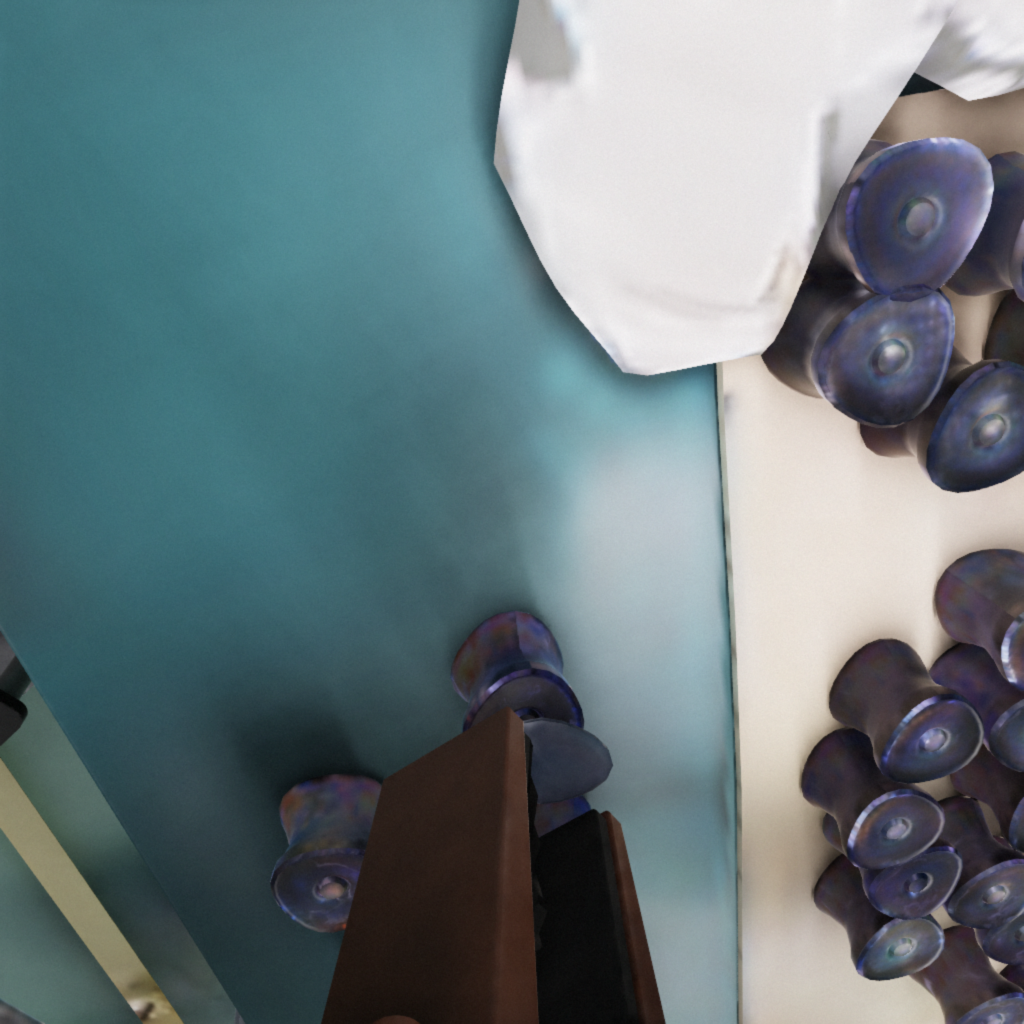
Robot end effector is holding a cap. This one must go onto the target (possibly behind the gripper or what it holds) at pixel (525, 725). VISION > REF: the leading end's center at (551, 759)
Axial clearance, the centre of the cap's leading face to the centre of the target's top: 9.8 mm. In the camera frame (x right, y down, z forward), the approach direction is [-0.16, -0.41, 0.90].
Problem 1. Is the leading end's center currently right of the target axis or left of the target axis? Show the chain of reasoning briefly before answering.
Leading end at (551, 759), target at (525, 725)
Gap along the axis ≈ 9.8 mm
Pushed straight on, it lands at (540, 722)
Its miss has a component of 15.1 px right
Scale that way ≈ 5.4 px/mm
Offset = 15.1 / 5.4 = 2.8 mm
Answer: right

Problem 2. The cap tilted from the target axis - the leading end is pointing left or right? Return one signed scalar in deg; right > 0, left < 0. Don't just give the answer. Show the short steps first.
Leading end at (551, 759)
10 mm back along its center line: (552, 806)
If it were straight, that would be at (564, 802)
The difference has a component of 12.8 px left
At about 6.15 px/mm, that's 12.8 / 6.15 = 2.1 mm
Its tail end leans asin(2.1 / 10) = 12° that way, so its leading end points right
Answer: 12

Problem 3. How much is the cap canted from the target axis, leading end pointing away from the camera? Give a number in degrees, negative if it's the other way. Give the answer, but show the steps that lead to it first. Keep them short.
If it were straight, the cap would be seen about 44° from end-on
It's seen about 47° from end-on
Its tail end leans 47 - 44 = 3° farther from the camera, so its leading end points closer to the camera
Answer: -3
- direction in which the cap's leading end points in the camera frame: [0.03, -0.49, 0.87]
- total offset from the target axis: 2.8 mm
